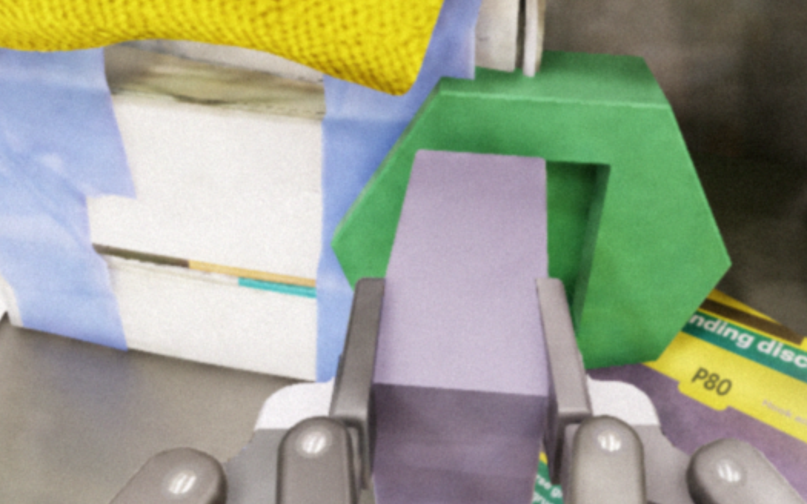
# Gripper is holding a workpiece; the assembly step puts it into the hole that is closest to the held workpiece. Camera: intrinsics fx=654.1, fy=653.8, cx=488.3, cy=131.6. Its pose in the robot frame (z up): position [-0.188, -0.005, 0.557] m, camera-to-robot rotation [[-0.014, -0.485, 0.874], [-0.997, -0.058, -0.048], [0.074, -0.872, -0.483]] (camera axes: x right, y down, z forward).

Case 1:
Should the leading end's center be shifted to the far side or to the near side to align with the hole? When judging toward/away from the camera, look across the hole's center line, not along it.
far side

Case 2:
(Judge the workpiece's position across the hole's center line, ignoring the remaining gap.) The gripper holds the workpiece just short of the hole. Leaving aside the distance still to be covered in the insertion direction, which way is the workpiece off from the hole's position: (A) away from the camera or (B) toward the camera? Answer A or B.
B

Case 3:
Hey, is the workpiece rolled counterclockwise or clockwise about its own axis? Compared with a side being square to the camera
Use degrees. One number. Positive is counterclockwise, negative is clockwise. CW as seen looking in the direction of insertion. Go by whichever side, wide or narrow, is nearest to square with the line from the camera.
2.5

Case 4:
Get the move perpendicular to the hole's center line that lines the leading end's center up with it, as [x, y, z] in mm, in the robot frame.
[0.0, -21.4, -17.5]

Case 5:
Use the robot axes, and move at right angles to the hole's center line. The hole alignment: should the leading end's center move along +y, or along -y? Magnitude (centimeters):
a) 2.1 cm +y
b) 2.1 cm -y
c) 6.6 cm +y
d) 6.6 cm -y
b

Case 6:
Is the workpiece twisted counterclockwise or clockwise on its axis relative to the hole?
counterclockwise

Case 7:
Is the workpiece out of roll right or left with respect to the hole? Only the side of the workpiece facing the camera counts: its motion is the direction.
left

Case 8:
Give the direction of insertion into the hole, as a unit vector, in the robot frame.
[1.00, 0.00, 0.00]

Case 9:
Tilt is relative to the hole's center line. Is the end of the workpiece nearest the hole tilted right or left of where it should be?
right

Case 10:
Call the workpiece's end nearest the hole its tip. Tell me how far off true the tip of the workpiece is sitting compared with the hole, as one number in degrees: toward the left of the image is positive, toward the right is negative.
-4.6°

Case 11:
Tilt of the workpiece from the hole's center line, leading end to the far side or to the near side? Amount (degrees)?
6.3 degrees to the near side

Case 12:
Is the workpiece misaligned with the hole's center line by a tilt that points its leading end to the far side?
no

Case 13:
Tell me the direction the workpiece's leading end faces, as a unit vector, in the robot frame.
[0.99, -0.06, 0.12]

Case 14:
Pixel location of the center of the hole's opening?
(534, 255)

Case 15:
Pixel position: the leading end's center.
(477, 246)

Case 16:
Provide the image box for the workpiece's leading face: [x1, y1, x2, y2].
[415, 149, 546, 325]

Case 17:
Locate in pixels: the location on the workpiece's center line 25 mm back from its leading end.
(470, 309)

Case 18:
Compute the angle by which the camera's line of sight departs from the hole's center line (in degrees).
40.0

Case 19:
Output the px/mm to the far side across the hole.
2.2

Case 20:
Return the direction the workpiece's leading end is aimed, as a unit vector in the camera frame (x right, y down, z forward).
[0.06, -0.58, 0.81]

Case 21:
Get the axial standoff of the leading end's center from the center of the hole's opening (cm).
1.8

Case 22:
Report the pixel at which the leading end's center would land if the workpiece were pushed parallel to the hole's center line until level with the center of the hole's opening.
(477, 212)

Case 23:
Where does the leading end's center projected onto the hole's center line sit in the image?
(538, 291)
